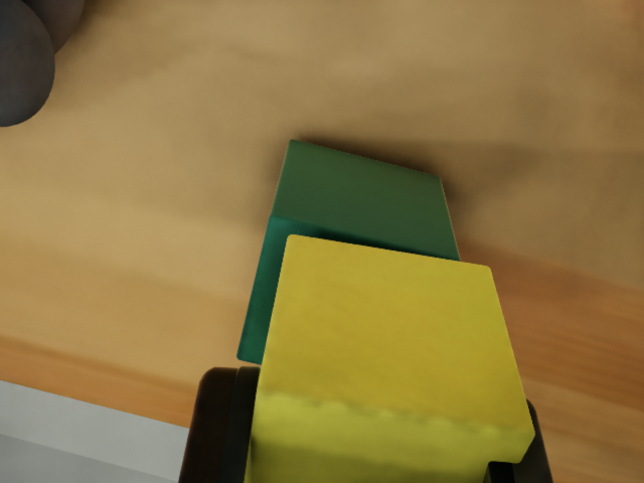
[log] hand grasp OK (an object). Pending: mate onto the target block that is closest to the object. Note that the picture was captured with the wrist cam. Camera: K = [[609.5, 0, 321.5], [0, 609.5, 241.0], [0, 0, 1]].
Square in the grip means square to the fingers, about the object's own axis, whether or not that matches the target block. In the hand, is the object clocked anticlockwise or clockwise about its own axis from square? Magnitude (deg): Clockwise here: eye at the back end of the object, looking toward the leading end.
clockwise, 6.2°

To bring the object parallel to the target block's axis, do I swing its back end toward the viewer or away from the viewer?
toward

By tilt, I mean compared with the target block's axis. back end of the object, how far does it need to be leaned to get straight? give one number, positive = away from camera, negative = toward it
-2.0°

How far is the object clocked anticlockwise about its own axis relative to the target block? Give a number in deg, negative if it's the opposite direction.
5.3

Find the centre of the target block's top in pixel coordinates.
(341, 315)

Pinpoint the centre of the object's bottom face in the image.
(370, 323)

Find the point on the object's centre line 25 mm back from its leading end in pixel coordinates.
(370, 463)

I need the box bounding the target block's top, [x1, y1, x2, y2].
[233, 214, 464, 398]

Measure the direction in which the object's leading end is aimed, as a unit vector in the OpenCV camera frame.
[0.06, -0.56, 0.83]

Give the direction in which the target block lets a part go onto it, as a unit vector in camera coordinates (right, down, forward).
[0.05, -0.53, 0.84]

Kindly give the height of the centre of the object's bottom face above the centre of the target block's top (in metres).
0.0023 m

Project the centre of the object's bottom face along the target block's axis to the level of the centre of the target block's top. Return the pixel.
(370, 314)
